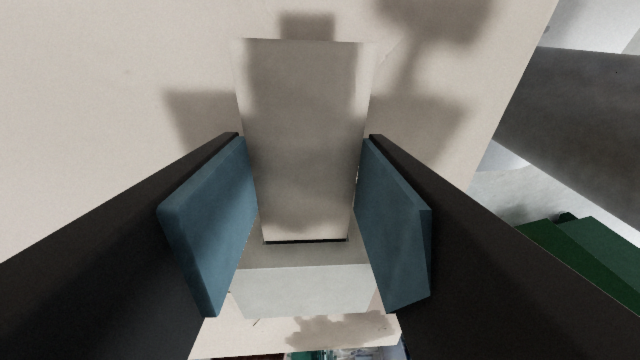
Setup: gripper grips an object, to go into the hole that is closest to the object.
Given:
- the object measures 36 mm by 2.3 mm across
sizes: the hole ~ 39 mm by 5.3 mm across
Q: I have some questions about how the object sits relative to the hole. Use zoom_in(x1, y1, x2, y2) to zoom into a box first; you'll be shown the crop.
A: zoom_in(140, 0, 470, 330)
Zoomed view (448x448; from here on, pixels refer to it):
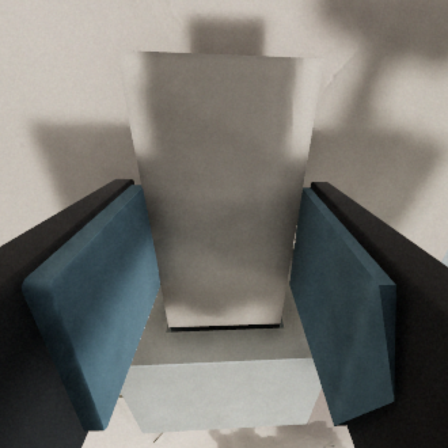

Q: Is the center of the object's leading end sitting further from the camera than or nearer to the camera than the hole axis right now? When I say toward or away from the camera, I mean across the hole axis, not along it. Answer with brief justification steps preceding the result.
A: Leading end at (225, 322), hole at (225, 323)
Gap along the axis ≈ 3.0 mm
Pushed straight in, it lands at (225, 328)
Its miss has a component of 4.7 px nearer to the camera
Scale that way ≈ 2.51 px/mm
Offset = 4.7 / 2.51 = 1.9 mm
So: Nearer

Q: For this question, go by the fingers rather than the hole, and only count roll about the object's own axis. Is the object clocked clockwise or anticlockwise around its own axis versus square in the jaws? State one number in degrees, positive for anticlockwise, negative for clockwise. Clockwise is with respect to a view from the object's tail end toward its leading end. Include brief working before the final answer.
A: Across its leading end, its midline runs from (169, 324) to (279, 320)
Square in the fingers, that would run from (169, 323) to (279, 321)
So it's rolled about 2° anticlockwise
So: 2

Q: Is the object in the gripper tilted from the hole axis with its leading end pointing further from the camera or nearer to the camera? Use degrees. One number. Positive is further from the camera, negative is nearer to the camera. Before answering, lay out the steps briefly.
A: If it were straight, the object would be seen about 37° from end-on
It's seen about 39° from end-on
Its tail end leans 39 - 37 = 2° further from the camera, so its leading end points nearer to the camera
So: -2
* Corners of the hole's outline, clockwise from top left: (168, 318), (281, 315), (284, 327), (165, 332)
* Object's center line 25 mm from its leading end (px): (224, 262)
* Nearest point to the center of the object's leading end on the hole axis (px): (225, 317)
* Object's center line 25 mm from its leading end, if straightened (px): (223, 265)
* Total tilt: 3 degrees
